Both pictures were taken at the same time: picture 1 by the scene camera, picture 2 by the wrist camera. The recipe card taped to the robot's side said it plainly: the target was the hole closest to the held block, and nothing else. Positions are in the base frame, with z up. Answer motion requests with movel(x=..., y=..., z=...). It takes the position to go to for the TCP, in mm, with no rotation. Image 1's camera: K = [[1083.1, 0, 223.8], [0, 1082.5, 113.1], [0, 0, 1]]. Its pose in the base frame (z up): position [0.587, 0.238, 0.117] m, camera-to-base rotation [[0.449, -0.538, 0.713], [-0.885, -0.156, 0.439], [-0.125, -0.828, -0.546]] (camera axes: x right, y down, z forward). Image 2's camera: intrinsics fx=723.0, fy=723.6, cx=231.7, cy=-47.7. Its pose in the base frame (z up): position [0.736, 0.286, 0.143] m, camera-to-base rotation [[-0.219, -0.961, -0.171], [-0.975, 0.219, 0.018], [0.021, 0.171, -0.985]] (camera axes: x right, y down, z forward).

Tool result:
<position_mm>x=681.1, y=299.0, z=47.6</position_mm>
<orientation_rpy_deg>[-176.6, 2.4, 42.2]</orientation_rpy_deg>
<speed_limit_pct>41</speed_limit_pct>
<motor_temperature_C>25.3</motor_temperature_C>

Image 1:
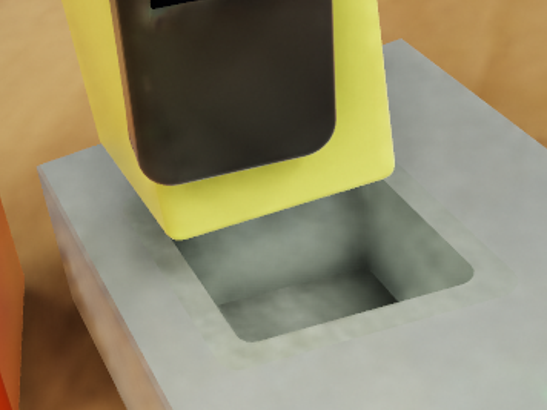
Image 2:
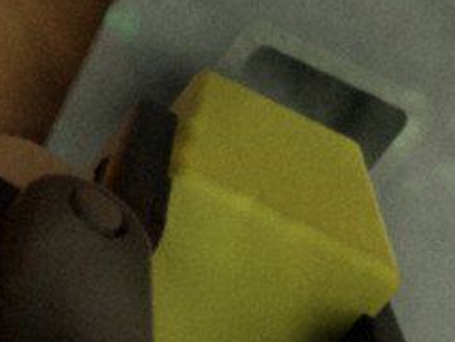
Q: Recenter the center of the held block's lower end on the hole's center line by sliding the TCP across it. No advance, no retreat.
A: movel(x=679.0, y=289.7, z=47.6)
